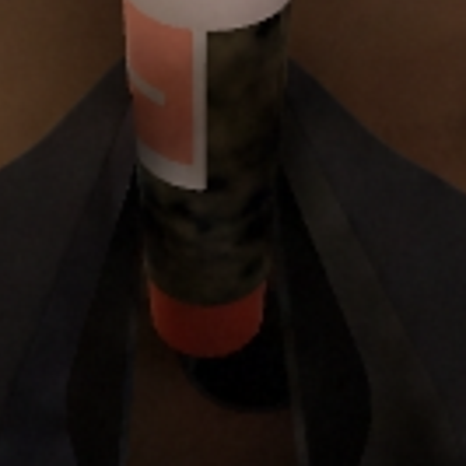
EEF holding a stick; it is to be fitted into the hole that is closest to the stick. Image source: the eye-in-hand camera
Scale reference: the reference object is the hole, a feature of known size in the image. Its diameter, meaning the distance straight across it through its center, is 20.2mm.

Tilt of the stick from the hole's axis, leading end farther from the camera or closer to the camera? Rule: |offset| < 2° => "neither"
closer

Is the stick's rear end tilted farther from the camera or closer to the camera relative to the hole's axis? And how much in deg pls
farther, 4°

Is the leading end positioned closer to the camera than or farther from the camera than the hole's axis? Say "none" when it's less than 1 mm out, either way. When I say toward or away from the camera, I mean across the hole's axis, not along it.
farther

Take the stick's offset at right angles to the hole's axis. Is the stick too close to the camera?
No.
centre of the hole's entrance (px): (254, 348)
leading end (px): (207, 314)
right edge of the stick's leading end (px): (262, 316)
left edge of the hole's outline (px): (186, 345)
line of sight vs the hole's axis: 28°
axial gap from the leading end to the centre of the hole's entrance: 0.9 mm
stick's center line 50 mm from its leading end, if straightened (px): (207, 86)
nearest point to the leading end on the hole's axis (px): (254, 345)
